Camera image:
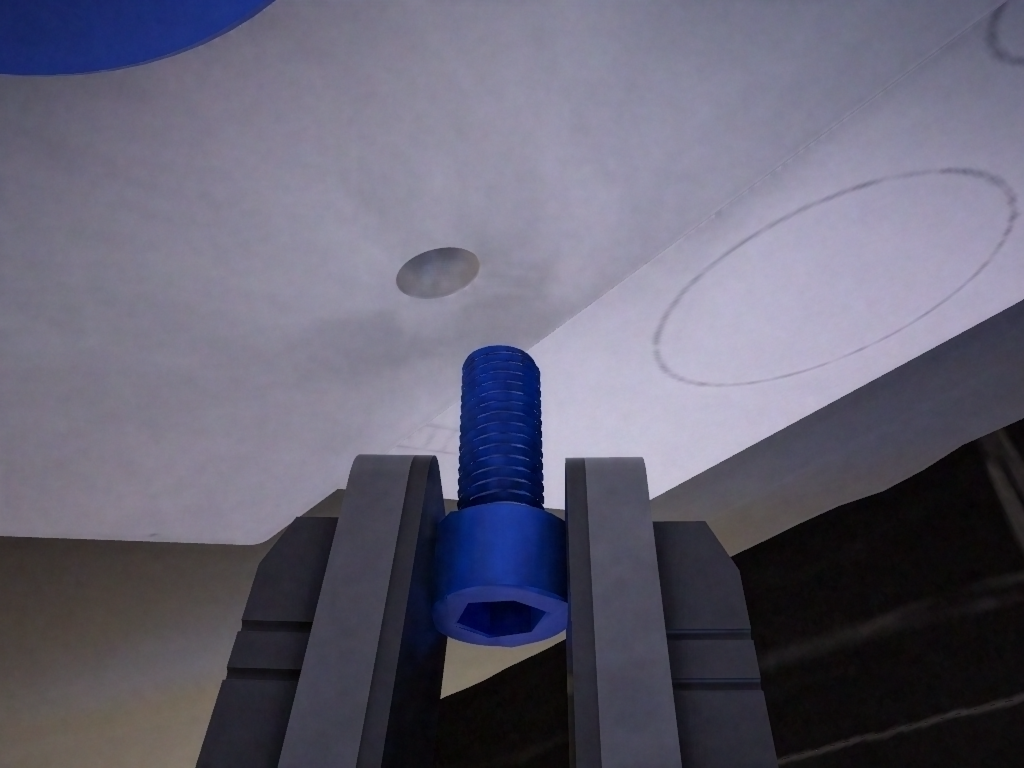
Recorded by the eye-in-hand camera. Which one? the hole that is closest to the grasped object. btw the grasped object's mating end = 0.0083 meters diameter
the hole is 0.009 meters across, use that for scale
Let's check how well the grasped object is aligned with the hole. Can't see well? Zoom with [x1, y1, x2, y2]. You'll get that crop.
[250, 160, 760, 670]
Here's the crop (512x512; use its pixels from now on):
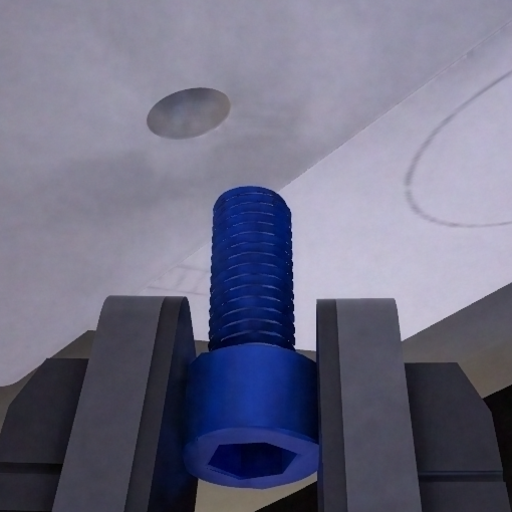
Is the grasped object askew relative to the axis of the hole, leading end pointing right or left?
Right
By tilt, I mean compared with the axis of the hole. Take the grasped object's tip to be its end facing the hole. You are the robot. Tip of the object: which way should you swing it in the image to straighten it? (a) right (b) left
b
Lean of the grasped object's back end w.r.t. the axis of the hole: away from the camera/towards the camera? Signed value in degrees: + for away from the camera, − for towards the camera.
-14
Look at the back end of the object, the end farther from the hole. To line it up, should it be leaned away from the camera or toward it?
Away
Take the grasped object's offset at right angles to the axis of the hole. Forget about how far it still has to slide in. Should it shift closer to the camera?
Yes
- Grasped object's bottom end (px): (252, 210)
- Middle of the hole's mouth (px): (189, 115)
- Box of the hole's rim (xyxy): [148, 89, 230, 139]
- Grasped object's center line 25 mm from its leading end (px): (253, 425)
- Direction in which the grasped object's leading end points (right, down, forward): [-0.01, -0.78, 0.63]
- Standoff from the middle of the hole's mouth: 10.5 mm
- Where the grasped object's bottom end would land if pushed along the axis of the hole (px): (229, 130)
